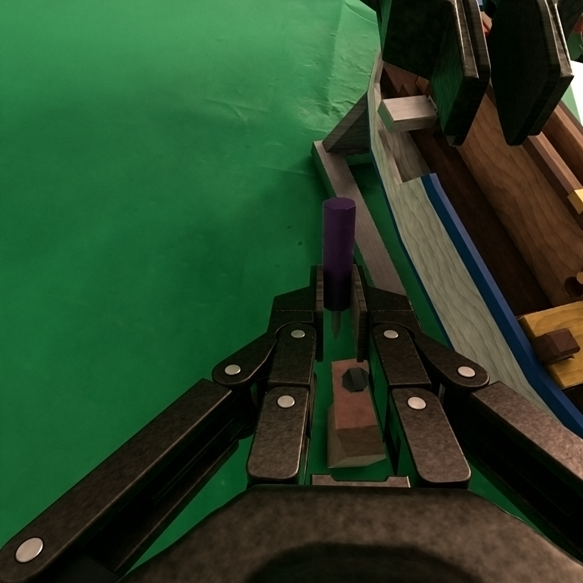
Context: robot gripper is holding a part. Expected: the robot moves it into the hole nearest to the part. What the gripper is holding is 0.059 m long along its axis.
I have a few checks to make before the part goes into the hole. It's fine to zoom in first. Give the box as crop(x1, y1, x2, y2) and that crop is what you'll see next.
crop(240, 250, 410, 420)
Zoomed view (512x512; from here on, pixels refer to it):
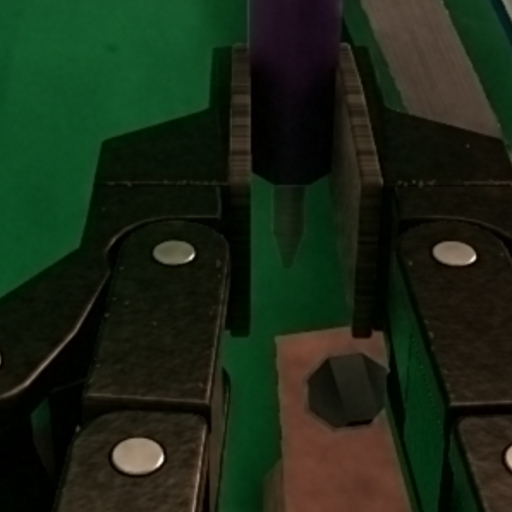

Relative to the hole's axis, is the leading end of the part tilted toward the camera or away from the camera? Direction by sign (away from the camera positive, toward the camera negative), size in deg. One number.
-11.9

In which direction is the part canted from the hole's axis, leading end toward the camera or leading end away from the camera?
Toward

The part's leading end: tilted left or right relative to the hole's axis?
Left

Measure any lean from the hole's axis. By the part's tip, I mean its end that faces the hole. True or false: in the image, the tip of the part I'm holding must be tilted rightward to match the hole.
True

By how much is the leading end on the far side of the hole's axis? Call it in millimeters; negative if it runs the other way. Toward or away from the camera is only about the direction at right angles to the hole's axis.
+2.3

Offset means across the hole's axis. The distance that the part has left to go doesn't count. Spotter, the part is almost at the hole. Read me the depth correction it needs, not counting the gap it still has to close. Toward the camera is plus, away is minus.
+2.3 mm
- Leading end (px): (287, 264)
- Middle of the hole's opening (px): (348, 389)
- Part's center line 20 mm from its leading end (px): (290, 144)
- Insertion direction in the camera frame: [0.26, 0.66, 0.71]
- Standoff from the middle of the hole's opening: 31.5 mm
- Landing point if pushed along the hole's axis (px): (326, 382)
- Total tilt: 18.9 deg
